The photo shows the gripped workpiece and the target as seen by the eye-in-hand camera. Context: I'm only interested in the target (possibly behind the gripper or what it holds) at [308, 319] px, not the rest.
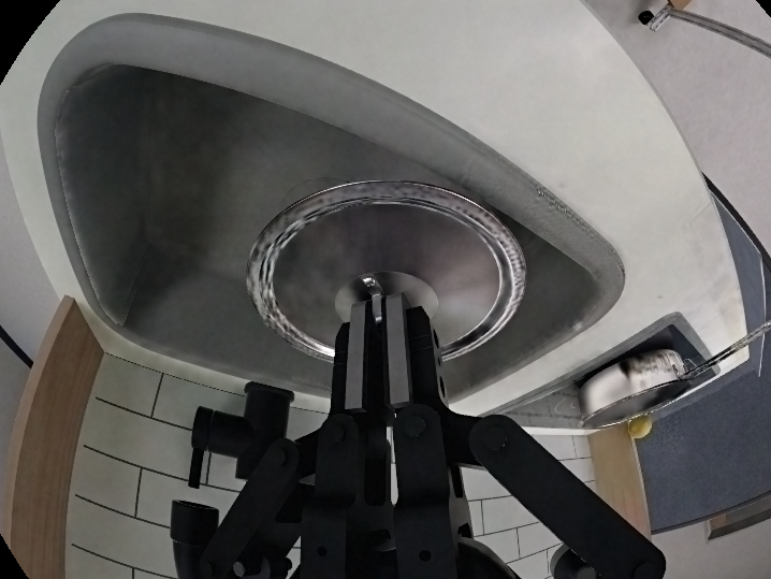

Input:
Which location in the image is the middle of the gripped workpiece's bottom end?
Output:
(386, 298)

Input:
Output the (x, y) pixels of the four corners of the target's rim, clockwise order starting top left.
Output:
(47, 50), (625, 296), (427, 412), (109, 332)

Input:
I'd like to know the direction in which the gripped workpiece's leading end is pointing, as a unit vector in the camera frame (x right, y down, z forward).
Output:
[-0.04, -0.79, 0.61]

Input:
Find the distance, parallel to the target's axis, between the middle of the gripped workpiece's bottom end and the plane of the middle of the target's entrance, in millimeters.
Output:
3.3 mm

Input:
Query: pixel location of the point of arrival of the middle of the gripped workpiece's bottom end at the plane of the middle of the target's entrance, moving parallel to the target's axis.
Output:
(386, 291)

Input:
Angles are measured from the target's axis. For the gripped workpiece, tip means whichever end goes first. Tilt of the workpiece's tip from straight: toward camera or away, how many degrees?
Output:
Away, 2°

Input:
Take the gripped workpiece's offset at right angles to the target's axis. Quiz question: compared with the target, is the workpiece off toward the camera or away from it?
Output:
Toward it

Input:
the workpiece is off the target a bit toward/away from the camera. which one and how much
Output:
toward, 23.5 mm

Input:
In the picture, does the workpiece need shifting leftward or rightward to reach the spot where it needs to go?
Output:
It needs shifting leftward.
